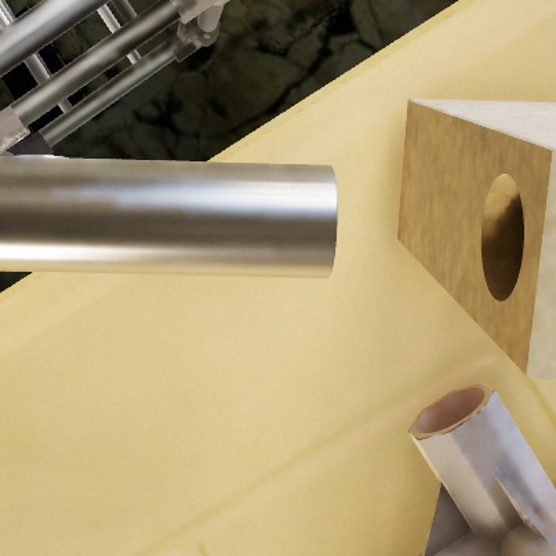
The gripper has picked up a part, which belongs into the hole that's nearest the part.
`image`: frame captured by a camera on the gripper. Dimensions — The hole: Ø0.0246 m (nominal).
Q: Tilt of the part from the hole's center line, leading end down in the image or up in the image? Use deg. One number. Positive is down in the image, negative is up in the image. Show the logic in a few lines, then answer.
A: Leading end at (330, 222)
50 mm back along its center line: (66, 215)
If it were straight, that would be at (65, 216)
The difference has a component of 0.6 px up in the image
At about 5.31 px/mm, that's 0.6 / 5.31 = 0.1 mm
Its back end leans asin(0.1 / 50) = 0° that way
Answer: 0

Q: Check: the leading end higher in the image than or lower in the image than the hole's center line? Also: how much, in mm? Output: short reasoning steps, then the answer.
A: Leading end at (330, 222), hole at (501, 237)
Gap along the axis ≈ 33.6 mm
Pushed straight in, it lands at (505, 225)
Its miss has a component of 11.8 px up in the image
Scale that way ≈ 5.21 px/mm
Offset = 11.8 / 5.21 = 2.3 mm
Answer: higher, 2.3 mm

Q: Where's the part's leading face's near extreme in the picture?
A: (338, 221)

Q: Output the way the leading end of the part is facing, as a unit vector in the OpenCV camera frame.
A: [1.00, 0.02, 0.01]

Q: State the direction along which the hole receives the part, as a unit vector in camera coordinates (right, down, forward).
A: [1.00, 0.02, 0.03]

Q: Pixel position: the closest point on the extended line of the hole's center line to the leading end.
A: (328, 233)
